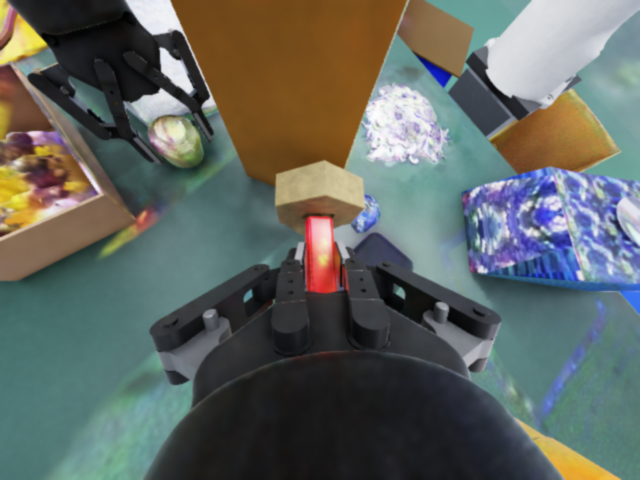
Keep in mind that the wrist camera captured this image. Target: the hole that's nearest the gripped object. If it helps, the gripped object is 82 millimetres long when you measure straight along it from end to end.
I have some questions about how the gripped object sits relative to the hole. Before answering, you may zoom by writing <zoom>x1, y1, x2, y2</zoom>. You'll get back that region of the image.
<zoom>250, 180, 400, 330</zoom>
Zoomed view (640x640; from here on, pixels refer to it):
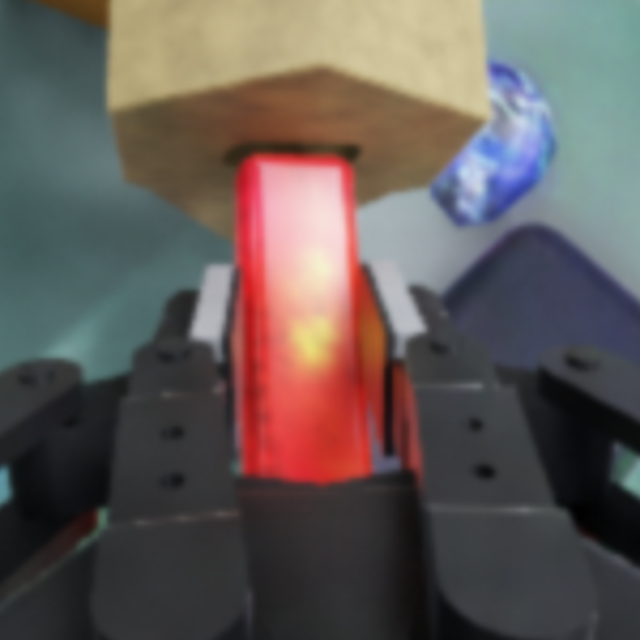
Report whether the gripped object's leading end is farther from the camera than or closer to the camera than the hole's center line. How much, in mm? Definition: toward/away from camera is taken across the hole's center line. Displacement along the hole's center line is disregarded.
Can't tell exactly from this view: probably between 14 mm closer and 3 mm closer. A closer look or another angle would help.
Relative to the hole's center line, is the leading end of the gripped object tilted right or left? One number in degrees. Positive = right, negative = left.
-1
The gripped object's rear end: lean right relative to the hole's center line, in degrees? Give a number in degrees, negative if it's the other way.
1
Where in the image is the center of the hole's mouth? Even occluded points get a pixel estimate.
(291,155)
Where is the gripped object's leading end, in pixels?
(292,159)
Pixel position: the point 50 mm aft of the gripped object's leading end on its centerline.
(303,396)
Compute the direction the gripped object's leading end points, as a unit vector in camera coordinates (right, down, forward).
[-0.04, -0.97, 0.25]
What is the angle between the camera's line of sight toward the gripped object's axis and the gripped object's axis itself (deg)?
69°
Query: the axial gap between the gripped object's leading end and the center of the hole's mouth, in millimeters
2 mm
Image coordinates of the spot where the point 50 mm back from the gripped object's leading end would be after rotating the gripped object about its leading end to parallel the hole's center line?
(299,397)
